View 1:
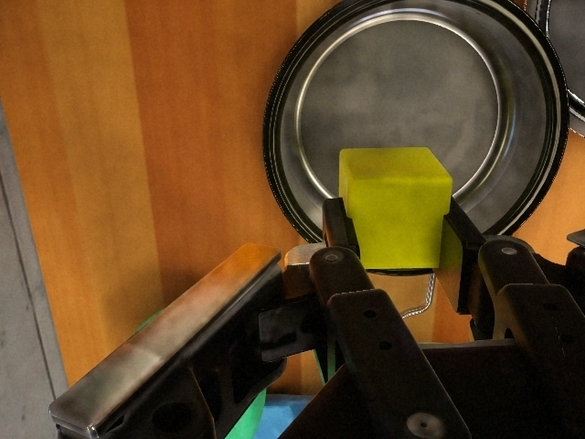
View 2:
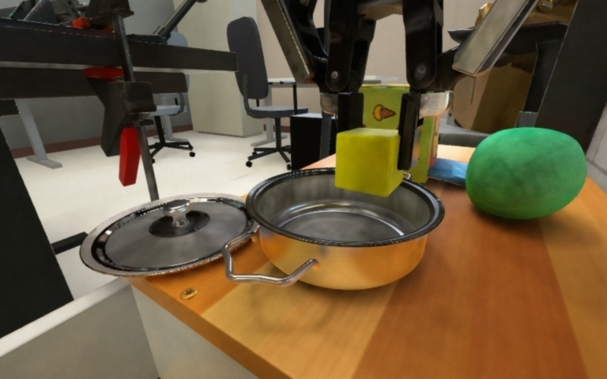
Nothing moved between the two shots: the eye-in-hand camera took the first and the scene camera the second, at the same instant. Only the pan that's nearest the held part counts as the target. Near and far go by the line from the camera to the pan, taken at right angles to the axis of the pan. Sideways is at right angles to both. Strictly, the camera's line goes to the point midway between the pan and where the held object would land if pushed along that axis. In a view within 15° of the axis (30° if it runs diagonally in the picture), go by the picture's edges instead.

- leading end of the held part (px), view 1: [381, 188]
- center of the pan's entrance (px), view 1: [413, 143]
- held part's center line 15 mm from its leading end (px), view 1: [389, 206]
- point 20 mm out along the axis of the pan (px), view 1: [427, 161]
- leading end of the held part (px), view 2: [369, 185]
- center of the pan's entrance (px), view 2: [340, 193]
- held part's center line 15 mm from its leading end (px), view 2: [371, 158]
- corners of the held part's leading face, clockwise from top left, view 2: [333, 187], [355, 175], [402, 182], [387, 198]
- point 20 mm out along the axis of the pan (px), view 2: [342, 157]
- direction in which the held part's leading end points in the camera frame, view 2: [0.01, 0.94, 0.33]
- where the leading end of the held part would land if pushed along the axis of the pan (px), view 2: [368, 189]
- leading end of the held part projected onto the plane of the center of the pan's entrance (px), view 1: [380, 186]

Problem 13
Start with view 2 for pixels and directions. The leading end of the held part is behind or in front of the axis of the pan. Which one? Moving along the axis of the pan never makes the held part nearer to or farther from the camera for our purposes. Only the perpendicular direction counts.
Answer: behind

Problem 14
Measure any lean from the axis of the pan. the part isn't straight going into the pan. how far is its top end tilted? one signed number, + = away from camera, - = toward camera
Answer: +2°

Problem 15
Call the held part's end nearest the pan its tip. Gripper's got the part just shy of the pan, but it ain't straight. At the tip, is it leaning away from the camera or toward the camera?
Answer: Toward

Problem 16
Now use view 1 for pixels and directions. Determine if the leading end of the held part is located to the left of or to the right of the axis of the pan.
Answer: left

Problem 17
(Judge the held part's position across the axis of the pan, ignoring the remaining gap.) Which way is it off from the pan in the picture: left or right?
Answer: Left

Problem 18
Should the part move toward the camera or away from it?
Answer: toward

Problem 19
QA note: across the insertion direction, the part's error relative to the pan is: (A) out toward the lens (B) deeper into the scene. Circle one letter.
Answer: B
